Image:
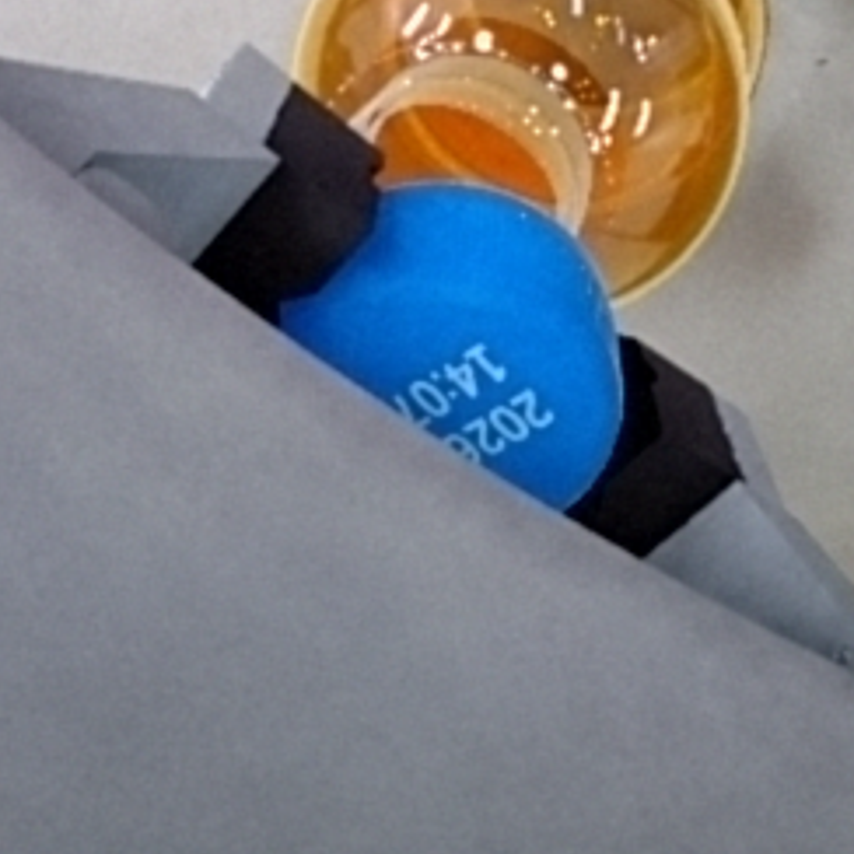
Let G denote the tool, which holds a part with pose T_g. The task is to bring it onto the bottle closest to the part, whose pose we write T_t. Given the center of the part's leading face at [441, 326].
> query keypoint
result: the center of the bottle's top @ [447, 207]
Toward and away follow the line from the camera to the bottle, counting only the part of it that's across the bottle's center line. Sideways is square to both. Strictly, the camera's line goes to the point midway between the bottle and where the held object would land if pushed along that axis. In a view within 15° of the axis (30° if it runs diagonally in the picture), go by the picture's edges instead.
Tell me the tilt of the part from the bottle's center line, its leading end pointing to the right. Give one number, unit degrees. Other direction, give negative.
-14.0
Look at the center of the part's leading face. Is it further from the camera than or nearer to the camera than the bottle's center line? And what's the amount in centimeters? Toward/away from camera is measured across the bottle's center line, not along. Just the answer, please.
0.1 cm further
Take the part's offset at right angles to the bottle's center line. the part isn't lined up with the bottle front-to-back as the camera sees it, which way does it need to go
forward, toward the camera
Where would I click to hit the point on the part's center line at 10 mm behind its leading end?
[437, 398]
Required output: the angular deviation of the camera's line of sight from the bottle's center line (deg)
27.8
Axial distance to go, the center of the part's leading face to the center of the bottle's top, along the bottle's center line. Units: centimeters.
1.7 cm
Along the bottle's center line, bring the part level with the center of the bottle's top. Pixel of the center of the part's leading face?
[488, 243]
